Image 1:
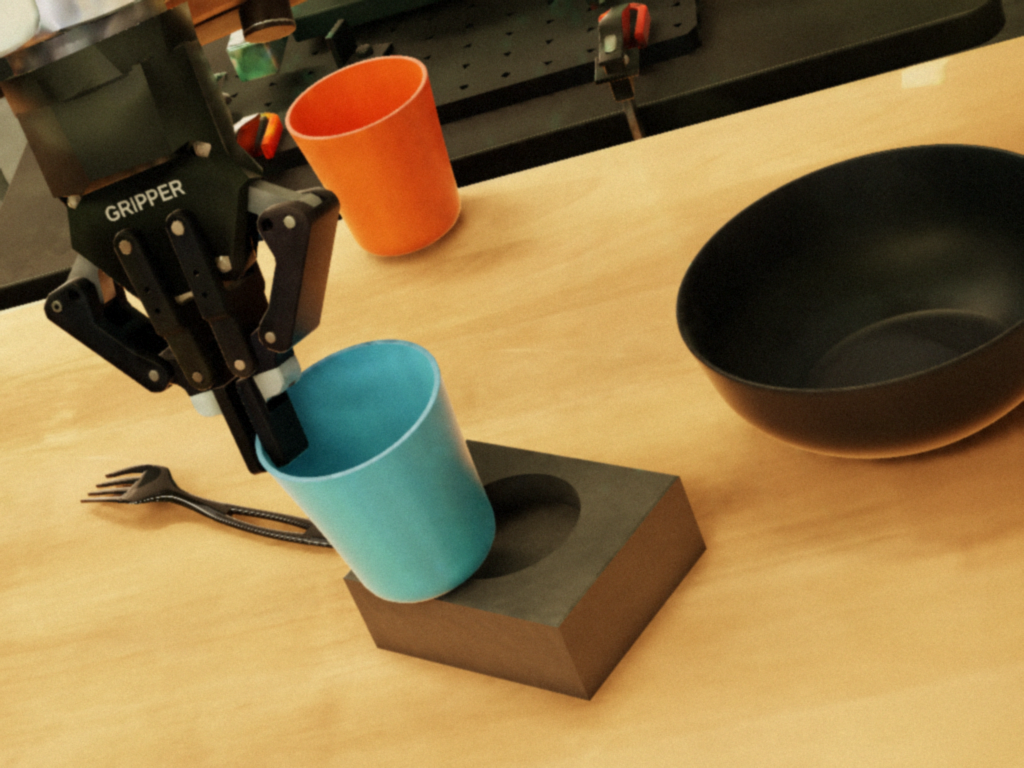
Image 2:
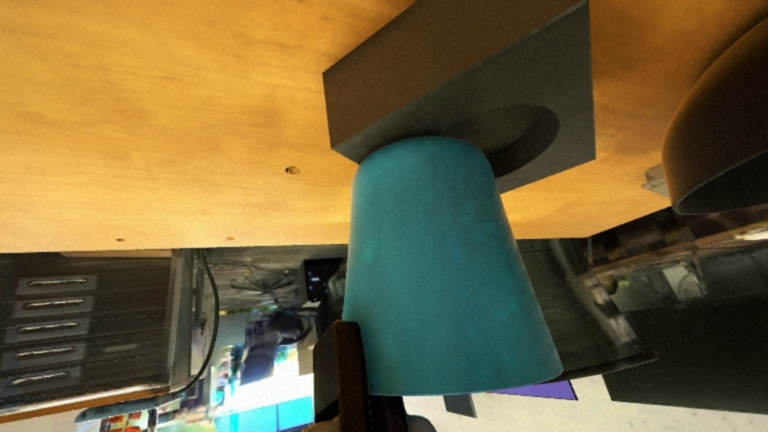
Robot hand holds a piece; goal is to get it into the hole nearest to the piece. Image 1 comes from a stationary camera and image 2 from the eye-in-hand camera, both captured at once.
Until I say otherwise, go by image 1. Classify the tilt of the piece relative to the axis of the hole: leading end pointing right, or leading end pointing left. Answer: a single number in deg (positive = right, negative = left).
4
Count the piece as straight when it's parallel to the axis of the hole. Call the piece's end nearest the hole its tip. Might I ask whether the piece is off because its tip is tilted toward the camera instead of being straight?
No
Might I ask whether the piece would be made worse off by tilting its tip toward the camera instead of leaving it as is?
No
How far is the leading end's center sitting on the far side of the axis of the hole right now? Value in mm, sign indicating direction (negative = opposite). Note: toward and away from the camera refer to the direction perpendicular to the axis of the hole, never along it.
-2
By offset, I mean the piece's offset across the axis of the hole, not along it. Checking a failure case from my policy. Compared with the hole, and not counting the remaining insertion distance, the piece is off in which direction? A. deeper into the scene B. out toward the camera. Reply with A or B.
B
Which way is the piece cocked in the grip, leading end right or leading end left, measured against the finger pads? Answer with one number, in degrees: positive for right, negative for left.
-8
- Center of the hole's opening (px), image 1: (505, 525)
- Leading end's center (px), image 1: (432, 554)
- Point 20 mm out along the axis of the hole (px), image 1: (489, 488)
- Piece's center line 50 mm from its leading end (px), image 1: (382, 468)
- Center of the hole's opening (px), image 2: (484, 153)
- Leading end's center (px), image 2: (418, 167)
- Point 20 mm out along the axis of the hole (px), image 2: (497, 192)
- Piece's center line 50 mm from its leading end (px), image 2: (432, 279)
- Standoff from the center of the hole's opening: 3 mm
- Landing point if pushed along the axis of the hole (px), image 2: (417, 162)
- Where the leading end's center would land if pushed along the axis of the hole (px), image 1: (435, 559)
